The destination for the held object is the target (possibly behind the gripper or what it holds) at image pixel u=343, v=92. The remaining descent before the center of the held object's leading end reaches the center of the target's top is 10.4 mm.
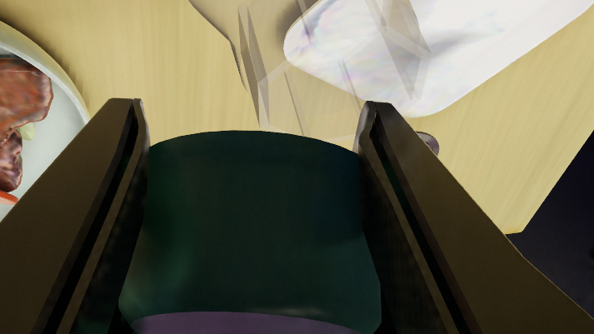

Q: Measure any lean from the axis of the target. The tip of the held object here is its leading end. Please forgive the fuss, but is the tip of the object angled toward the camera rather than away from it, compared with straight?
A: Yes
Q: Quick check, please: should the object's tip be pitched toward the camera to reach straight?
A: No
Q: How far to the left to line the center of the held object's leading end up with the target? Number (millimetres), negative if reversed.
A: -14.6
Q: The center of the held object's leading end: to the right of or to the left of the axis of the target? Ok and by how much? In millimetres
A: left, 14.6 mm
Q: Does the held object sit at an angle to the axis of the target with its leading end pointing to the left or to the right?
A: right
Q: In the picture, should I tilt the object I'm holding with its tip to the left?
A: Yes
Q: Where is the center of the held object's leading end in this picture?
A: (254, 183)
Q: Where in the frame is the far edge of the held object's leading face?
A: (278, 222)
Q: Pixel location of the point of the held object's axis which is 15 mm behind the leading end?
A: (248, 303)
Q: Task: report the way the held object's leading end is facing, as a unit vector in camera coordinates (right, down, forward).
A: [0.06, -0.88, 0.47]
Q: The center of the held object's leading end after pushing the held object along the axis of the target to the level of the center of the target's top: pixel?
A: (240, 120)
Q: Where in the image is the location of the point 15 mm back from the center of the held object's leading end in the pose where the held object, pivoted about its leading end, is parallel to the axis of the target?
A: (279, 292)
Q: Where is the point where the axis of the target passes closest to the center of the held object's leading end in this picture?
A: (365, 153)
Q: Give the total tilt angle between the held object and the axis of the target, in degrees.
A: 18.3°
